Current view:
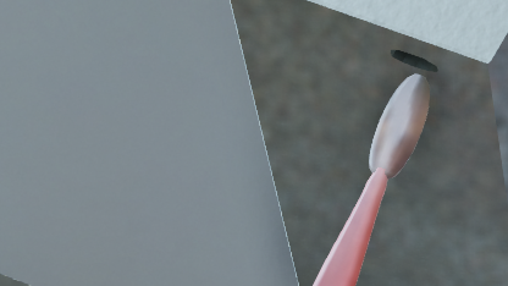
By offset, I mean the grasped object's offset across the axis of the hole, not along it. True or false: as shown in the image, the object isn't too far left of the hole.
True
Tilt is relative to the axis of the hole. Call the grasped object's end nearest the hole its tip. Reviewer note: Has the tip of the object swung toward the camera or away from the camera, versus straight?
The tip has swung 6.6° toward the camera.
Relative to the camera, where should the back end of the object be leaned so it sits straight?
Toward the camera
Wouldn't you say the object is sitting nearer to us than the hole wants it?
No
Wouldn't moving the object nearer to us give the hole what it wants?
Yes
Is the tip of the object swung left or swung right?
It's swung left.
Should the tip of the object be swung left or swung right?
It should be swung right.
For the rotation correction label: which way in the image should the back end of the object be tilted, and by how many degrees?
Left, 8.3°
